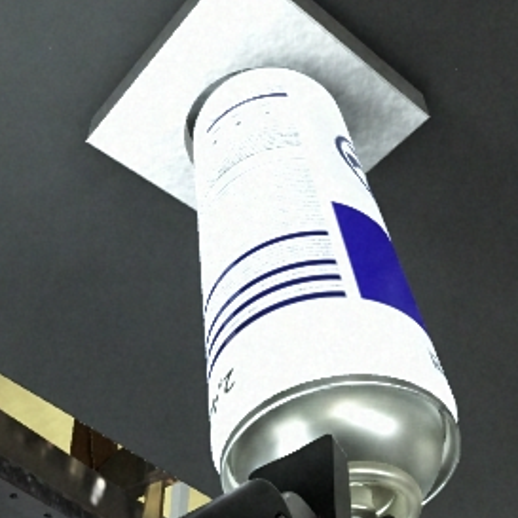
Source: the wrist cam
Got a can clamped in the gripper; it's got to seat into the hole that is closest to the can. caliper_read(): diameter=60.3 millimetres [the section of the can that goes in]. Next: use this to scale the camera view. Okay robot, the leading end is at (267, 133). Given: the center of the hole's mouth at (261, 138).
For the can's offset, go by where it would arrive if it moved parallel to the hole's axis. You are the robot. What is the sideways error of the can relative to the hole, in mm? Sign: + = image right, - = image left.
+3 mm
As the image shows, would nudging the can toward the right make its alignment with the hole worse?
Yes
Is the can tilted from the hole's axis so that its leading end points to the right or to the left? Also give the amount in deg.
Left, 5°
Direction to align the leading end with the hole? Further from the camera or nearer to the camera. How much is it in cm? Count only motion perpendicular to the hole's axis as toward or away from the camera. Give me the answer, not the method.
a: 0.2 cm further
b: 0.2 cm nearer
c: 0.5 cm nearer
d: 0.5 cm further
d
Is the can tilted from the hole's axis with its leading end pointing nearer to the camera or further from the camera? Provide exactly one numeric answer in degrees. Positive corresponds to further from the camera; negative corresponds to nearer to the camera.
5
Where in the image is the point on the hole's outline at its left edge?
(184, 141)
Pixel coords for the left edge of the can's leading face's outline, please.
(196, 139)
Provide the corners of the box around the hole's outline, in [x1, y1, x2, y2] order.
[184, 67, 339, 200]
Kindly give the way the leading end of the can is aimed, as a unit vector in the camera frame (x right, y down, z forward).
[-0.09, -0.61, 0.78]
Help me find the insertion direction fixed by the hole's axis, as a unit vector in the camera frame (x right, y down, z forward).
[-0.01, -0.68, 0.73]
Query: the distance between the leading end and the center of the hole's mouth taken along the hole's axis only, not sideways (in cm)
0.5 cm
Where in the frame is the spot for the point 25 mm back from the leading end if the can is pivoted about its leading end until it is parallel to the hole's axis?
(269, 169)
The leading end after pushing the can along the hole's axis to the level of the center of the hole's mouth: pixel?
(267, 127)
